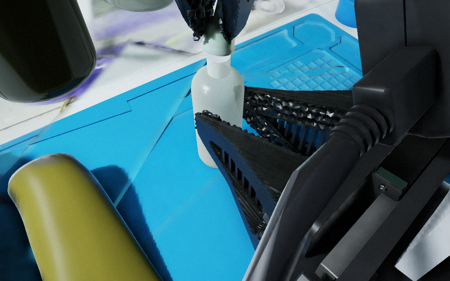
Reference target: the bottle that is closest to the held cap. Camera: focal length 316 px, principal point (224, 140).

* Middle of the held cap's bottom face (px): (218, 48)
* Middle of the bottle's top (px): (218, 55)
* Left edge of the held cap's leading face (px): (201, 47)
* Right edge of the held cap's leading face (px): (235, 50)
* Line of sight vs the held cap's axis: 65.1°
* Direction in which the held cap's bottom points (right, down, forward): [-0.08, 0.75, 0.66]
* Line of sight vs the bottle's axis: 52.4°
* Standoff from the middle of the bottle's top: 3.2 mm
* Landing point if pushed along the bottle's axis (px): (218, 54)
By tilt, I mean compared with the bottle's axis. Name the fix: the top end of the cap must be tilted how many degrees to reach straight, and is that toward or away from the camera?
11.6 degrees toward the camera
